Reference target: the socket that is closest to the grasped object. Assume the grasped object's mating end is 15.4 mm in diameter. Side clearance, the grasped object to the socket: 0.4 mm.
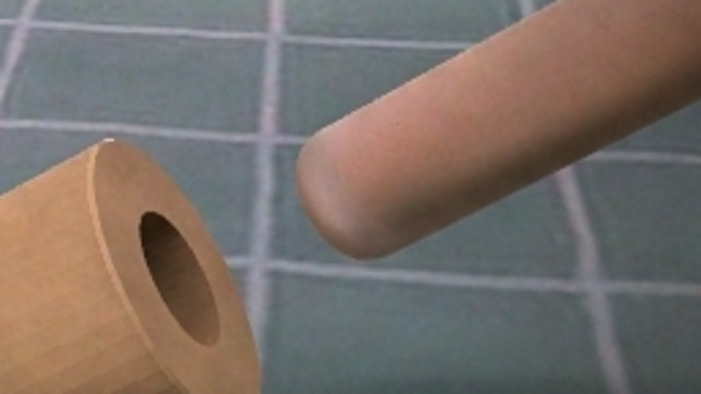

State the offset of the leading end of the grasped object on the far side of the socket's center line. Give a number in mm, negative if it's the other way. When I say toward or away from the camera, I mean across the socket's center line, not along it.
8.5
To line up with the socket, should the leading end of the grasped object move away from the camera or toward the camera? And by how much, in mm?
Toward, 8.5 mm
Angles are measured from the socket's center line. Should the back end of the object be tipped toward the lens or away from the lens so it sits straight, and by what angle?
Away from the lens, 5.4°
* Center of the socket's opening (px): [180, 278]
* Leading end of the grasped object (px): [321, 210]
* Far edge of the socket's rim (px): [201, 267]
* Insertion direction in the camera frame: [-0.81, 0.44, 0.38]
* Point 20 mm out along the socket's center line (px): [344, 197]
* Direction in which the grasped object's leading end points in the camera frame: [-0.76, 0.45, 0.46]
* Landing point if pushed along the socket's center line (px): [203, 268]
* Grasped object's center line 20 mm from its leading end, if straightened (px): [489, 127]
